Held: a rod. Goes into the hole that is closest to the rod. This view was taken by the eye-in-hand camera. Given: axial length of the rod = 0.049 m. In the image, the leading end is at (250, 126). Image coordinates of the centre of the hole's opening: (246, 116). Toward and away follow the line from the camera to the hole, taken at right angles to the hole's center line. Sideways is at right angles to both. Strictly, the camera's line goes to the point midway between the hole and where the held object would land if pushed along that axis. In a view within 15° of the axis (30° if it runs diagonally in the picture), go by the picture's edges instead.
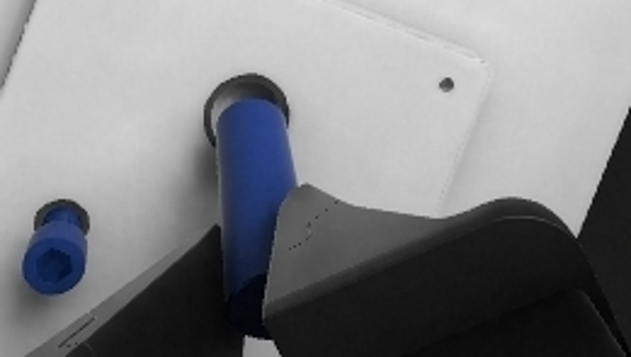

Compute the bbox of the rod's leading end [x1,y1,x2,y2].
[215, 97, 285, 154]

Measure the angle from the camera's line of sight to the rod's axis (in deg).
38 degrees

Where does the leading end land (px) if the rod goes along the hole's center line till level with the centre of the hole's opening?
(245, 116)

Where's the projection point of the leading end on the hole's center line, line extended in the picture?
(252, 127)

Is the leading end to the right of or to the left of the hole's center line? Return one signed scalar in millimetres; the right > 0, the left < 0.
-0.2

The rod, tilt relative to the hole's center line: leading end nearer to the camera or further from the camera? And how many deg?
Nearer, 16 degrees

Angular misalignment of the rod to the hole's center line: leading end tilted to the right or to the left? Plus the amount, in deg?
Right, 13 degrees

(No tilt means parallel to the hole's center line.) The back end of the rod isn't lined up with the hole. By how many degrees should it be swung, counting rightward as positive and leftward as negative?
+13°
